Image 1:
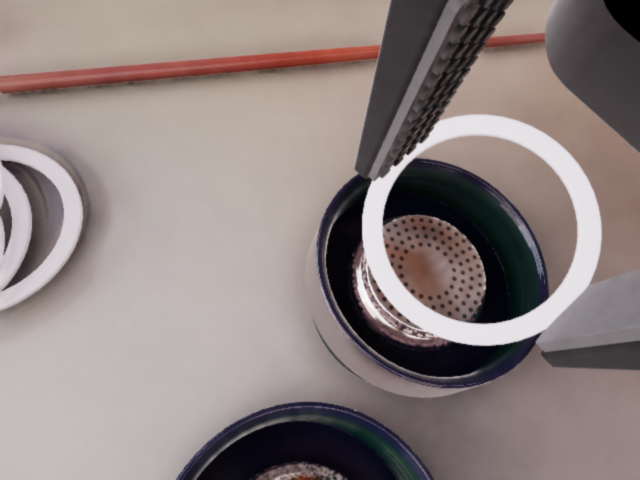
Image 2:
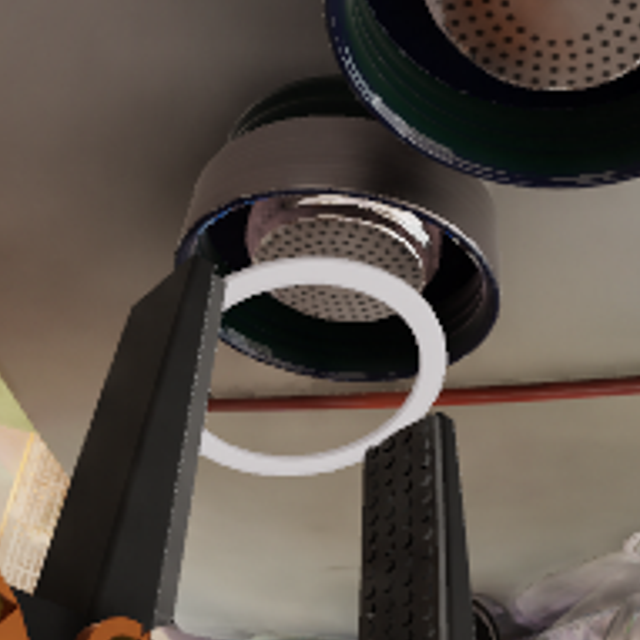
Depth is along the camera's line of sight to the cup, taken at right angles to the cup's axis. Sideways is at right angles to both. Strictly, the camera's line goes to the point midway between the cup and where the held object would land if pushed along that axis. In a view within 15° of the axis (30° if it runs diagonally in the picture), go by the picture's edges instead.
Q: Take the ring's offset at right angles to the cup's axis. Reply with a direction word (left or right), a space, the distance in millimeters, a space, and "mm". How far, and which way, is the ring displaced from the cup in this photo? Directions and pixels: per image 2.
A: left 4.2 mm
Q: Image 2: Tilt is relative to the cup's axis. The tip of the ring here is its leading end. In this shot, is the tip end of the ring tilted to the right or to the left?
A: It's tilted to the left.
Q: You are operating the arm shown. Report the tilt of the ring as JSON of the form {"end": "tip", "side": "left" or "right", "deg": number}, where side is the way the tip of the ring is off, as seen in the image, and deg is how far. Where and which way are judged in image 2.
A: {"end": "tip", "side": "left", "deg": 13}
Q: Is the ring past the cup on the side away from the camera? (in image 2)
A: Yes
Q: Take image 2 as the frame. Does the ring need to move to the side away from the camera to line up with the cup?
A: No
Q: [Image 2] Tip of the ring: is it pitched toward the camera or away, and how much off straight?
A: Away, 19°
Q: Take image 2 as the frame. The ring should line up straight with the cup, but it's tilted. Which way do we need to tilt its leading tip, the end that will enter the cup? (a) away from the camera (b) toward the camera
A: b
